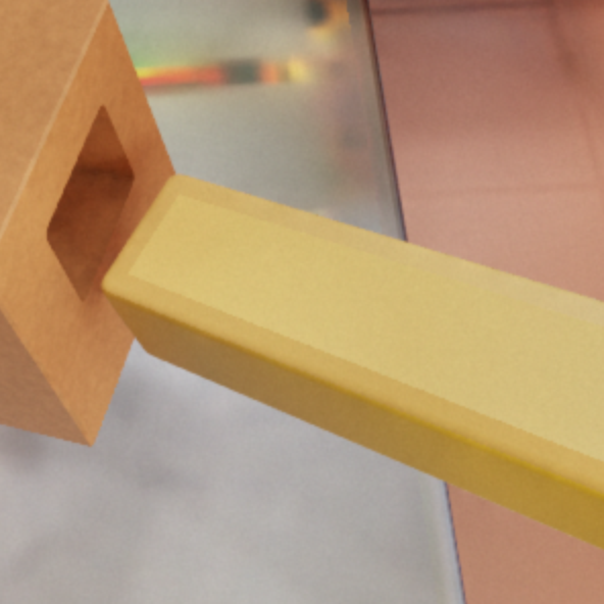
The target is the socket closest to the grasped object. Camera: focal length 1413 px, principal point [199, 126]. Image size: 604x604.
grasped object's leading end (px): [154, 262]
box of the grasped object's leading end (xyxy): [92, 168, 210, 353]
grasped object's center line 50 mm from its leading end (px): [416, 357]
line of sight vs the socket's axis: 66 degrees
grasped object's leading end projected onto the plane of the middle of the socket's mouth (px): [89, 249]
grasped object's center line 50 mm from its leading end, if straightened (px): [443, 319]
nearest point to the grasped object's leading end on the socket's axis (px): [158, 216]
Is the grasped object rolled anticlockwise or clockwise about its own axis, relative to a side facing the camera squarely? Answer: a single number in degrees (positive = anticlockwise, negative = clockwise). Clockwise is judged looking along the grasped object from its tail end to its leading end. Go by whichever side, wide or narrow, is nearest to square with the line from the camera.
-22
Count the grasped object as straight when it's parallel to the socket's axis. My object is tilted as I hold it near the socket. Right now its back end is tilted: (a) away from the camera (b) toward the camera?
b
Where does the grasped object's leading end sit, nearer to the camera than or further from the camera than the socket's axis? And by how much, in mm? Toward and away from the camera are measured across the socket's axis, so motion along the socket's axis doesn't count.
further, 2.3 mm
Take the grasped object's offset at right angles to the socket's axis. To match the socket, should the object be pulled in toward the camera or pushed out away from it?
Pulled in
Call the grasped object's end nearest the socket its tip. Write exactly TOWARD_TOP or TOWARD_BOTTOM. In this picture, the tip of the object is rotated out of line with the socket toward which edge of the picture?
TOWARD_TOP
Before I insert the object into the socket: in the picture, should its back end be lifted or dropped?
Lifted
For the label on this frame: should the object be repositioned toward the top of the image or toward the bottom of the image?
Top
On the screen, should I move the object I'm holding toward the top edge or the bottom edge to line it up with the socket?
top
